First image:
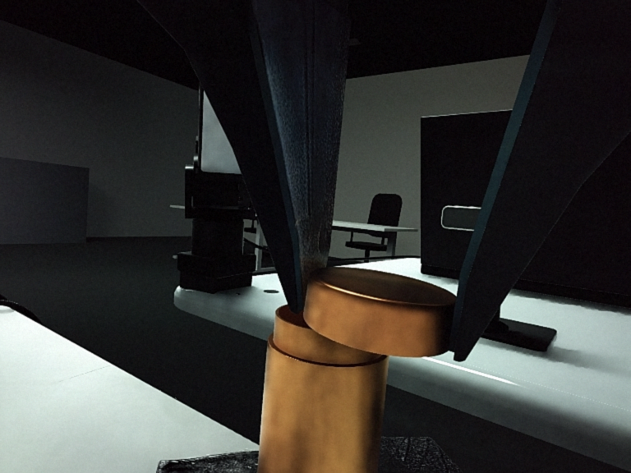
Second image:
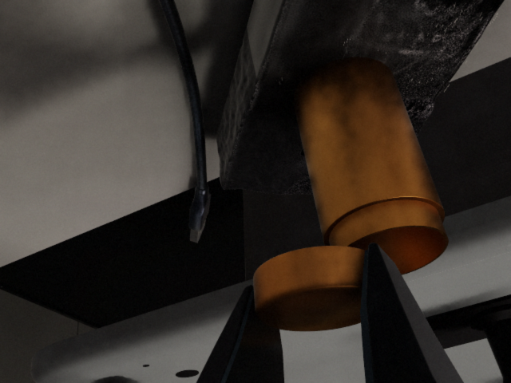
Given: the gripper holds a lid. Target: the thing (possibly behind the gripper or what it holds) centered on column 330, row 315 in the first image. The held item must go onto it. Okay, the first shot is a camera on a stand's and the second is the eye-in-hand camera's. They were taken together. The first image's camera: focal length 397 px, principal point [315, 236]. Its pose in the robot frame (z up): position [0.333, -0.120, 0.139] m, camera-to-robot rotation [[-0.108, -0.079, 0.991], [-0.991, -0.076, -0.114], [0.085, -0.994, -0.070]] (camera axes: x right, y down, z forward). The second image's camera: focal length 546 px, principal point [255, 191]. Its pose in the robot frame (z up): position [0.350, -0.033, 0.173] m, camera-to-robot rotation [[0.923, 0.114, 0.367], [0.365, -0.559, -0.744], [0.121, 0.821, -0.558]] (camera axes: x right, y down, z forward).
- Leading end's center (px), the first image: [375, 326]
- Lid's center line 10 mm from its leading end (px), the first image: [382, 283]
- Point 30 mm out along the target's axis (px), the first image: [340, 206]
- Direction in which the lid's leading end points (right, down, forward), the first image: [-0.15, 0.98, 0.10]
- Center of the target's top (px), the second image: [390, 255]
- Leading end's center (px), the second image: [316, 273]
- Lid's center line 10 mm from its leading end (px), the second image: [321, 310]
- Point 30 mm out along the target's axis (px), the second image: [423, 367]
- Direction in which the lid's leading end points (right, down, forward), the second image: [-0.06, -0.85, 0.53]
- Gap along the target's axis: 3.2 mm
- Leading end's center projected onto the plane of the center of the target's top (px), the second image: [314, 262]
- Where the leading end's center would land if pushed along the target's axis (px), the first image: [374, 340]

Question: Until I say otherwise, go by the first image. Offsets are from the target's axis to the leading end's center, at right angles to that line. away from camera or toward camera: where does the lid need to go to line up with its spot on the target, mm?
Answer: away from camera, 17.3 mm

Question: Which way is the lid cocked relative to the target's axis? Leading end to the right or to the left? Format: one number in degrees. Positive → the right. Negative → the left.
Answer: -4

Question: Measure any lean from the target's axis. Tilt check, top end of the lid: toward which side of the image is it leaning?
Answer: Right

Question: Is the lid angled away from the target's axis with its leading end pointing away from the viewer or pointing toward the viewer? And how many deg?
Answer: Away, 2 degrees

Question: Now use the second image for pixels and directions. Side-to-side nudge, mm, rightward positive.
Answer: 19.9 mm
